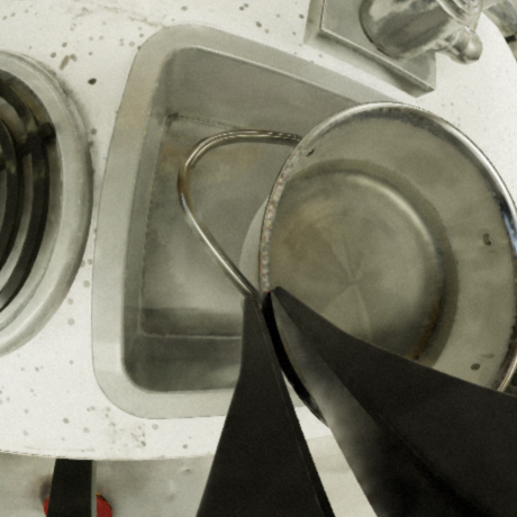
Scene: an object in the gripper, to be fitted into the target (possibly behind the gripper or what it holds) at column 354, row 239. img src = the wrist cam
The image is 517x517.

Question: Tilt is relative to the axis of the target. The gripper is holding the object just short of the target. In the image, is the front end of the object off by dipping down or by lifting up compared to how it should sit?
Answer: down
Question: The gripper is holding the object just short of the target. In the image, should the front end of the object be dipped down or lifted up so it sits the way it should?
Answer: up
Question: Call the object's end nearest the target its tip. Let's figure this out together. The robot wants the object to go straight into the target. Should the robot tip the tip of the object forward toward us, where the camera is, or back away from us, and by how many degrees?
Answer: Forward toward us, 7.8 degrees.
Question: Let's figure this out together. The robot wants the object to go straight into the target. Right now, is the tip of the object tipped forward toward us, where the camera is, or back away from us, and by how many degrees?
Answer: Back away from us, 7.8 degrees.
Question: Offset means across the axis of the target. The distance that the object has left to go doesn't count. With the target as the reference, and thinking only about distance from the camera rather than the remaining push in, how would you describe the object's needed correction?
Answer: Further from the camera
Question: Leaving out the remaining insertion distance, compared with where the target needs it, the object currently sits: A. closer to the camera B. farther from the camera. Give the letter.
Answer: A
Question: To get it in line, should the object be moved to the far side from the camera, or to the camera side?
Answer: To the far side from the camera, 7.1 mm.
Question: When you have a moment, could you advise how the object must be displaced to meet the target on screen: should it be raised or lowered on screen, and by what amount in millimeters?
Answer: Raised, 22.8 mm
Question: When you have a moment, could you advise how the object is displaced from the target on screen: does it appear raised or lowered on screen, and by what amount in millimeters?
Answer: Lowered, 22.8 mm
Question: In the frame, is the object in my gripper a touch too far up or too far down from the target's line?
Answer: down
